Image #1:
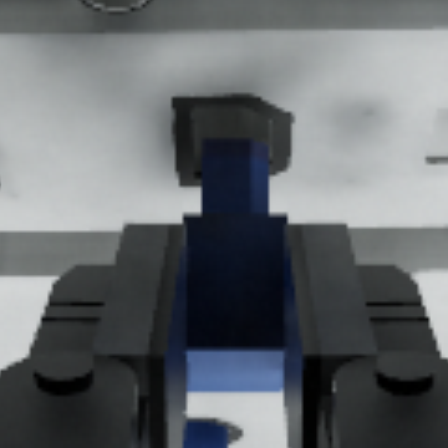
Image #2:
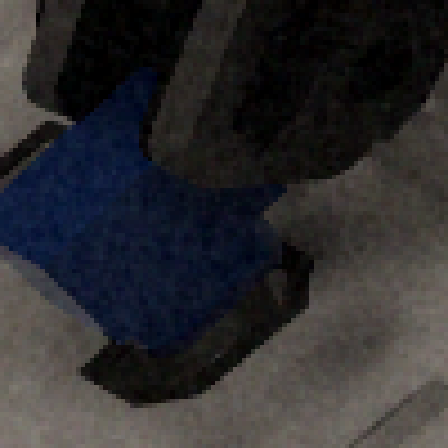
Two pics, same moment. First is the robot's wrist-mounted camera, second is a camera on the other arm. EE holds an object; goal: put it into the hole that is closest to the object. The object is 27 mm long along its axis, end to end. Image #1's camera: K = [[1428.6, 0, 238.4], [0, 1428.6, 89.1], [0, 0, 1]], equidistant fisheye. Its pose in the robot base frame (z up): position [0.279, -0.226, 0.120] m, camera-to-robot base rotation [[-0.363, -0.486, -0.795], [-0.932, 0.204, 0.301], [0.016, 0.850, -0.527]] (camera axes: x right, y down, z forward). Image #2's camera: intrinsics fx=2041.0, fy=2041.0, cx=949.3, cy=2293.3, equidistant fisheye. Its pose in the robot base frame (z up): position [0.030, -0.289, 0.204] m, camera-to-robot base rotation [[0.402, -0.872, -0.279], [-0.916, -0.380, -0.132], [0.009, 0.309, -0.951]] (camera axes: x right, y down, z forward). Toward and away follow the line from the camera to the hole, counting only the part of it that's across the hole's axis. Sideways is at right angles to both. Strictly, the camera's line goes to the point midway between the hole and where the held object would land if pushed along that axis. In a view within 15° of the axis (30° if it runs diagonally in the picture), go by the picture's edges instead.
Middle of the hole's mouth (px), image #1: (232, 143)
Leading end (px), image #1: (235, 165)
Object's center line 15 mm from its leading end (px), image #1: (235, 279)
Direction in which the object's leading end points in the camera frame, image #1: [0.00, -0.90, 0.43]
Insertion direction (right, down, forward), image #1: [-0.02, -0.85, 0.53]
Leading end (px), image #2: (209, 292)
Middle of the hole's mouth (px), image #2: (206, 322)
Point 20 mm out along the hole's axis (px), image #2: (141, 214)
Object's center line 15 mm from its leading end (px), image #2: (145, 221)
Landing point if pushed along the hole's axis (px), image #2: (221, 313)
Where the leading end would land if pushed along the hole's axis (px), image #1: (234, 137)
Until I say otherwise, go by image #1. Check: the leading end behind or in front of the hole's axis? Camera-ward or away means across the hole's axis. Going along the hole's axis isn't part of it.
In front
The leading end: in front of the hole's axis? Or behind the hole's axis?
In front
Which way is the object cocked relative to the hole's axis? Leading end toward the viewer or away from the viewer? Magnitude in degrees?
7 deg toward
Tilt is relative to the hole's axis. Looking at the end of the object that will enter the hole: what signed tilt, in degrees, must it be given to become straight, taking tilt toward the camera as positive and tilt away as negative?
-7°
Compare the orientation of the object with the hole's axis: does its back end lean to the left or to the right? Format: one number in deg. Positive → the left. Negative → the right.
1
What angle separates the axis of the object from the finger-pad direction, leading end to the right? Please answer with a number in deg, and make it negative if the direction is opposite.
0
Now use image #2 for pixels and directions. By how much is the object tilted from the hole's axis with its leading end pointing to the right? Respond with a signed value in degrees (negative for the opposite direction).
6
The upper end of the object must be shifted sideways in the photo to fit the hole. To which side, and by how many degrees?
Right, 6°
